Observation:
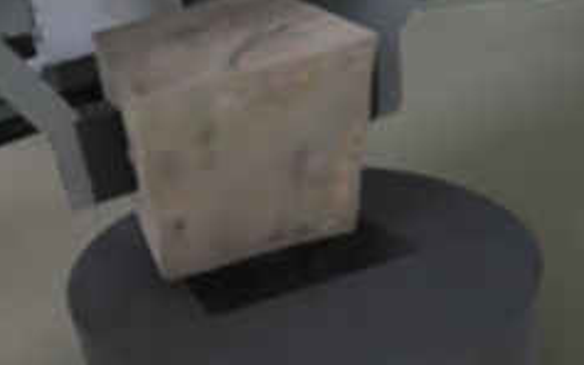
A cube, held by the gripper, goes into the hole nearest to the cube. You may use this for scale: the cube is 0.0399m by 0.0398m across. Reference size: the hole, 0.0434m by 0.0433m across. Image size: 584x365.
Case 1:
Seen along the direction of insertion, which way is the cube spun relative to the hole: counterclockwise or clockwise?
It's spun clockwise.

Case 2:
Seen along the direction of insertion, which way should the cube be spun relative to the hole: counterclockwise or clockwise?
It should be spun counterclockwise.

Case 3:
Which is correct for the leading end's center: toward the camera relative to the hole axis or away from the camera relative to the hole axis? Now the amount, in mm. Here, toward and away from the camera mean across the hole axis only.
3.4 mm away

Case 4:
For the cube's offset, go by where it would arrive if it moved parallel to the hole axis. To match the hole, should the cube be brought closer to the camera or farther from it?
Closer
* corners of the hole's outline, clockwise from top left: x=150, y=233, x=301, y=186, x=425, y=249, x=210, y=317
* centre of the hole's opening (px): x=264, y=239

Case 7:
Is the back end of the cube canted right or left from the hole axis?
right

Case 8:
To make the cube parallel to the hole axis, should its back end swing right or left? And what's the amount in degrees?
4.7° left

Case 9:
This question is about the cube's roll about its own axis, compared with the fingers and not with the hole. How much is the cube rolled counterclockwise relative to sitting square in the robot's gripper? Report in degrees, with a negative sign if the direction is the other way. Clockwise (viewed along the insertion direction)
-2.3
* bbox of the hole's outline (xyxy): [150, 186, 425, 317]
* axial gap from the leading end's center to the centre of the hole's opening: 9.0 mm
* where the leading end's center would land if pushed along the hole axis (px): x=229, y=237
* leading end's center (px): x=223, y=203

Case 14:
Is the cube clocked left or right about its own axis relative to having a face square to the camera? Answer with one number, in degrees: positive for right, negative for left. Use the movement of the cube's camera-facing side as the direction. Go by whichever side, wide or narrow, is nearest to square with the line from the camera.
18.5

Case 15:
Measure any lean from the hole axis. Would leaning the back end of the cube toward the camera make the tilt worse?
Yes

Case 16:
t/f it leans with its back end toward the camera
true
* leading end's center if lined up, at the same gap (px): x=259, y=204
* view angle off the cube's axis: 52.8°
